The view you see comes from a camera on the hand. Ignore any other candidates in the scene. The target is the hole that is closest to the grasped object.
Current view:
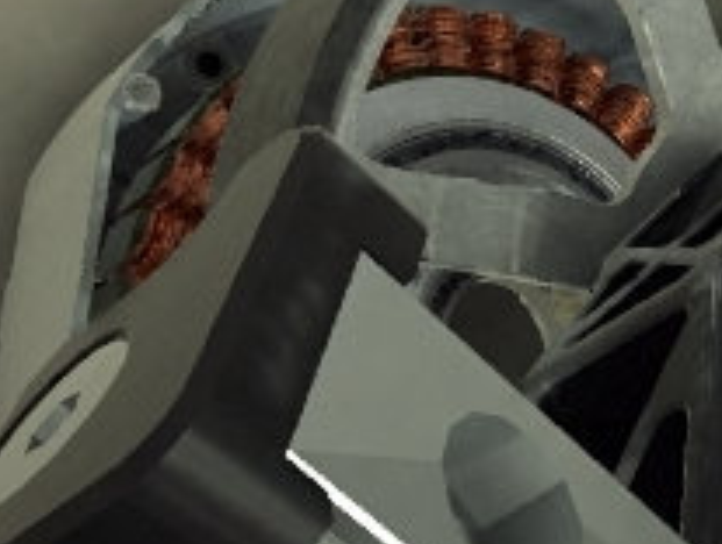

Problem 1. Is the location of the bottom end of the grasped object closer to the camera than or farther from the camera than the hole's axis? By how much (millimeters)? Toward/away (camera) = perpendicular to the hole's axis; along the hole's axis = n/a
closer, 0.2 mm
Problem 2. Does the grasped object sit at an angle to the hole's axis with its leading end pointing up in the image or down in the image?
up
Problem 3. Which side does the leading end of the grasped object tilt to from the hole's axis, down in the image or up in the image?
up
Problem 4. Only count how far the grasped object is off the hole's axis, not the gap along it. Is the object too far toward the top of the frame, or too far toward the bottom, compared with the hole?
Too far toward the top
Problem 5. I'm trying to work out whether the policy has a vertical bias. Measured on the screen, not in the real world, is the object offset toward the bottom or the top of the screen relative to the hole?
Top
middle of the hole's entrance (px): (510, 345)
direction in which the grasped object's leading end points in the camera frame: [-0.60, 0.11, 0.79]
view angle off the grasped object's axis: 34.3°
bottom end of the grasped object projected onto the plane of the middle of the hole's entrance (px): (501, 325)
